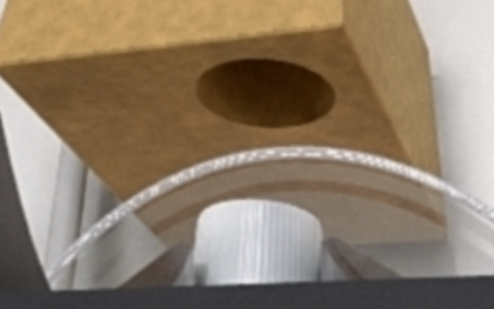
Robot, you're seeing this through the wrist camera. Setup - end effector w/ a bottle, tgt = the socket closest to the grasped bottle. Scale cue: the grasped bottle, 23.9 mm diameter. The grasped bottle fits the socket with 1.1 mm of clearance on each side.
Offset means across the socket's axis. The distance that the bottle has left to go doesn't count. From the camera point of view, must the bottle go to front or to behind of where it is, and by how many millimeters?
To front, 2 mm

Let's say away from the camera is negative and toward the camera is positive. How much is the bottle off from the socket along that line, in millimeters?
-2 mm

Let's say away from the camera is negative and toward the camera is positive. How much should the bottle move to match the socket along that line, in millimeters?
+2 mm
